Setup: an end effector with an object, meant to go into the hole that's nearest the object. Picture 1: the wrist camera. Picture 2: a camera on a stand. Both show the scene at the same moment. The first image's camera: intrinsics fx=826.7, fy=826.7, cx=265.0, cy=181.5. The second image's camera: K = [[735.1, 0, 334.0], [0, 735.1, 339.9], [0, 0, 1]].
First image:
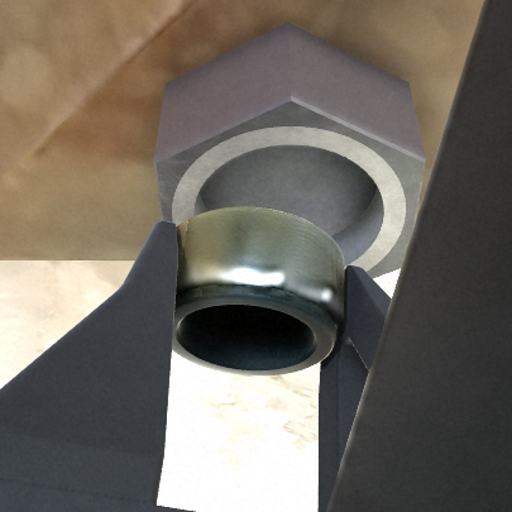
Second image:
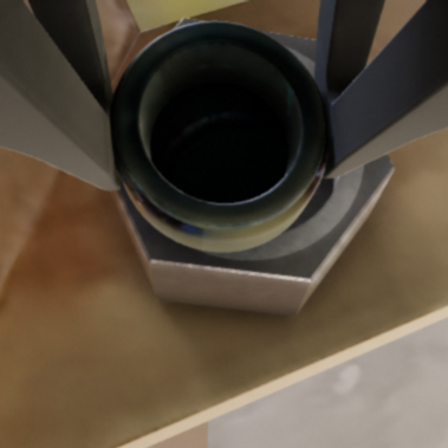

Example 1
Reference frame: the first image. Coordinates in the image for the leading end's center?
(254,256)
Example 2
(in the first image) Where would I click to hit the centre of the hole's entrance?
(288,217)
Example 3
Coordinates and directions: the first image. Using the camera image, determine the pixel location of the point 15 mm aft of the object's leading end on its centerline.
(247,325)
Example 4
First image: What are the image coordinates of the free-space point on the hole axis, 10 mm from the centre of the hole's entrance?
(289,254)
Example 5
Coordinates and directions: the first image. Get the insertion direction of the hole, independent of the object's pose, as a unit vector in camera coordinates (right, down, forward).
[0.00, -0.67, 0.74]
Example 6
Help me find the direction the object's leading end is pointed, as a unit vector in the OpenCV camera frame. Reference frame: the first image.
[0.07, -0.79, 0.61]
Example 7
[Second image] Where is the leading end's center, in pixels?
(220,154)
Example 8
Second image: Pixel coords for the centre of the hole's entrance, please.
(245,144)
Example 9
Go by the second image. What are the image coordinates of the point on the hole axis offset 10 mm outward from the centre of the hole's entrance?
(248,118)
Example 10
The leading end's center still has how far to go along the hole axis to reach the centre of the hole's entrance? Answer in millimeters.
7 mm
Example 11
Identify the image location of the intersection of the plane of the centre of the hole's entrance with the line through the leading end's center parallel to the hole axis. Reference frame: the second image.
(219,172)
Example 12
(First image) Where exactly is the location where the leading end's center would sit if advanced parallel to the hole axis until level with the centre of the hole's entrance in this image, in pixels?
(254,230)
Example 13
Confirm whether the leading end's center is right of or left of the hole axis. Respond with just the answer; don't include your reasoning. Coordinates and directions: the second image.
left
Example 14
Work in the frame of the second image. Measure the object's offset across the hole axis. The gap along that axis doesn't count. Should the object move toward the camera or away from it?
away
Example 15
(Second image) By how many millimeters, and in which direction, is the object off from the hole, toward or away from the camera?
6 mm toward the camera
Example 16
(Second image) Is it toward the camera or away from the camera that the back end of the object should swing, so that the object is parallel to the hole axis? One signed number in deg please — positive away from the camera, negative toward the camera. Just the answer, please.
11
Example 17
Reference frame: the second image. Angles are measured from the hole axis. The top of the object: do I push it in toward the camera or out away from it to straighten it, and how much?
Out away from the camera, 11 degrees
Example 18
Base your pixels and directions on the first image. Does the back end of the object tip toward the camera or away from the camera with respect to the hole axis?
away
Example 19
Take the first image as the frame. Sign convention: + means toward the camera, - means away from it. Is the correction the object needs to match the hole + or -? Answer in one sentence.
The correction is +.
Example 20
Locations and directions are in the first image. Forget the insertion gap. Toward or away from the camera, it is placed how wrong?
Too far away from the camera
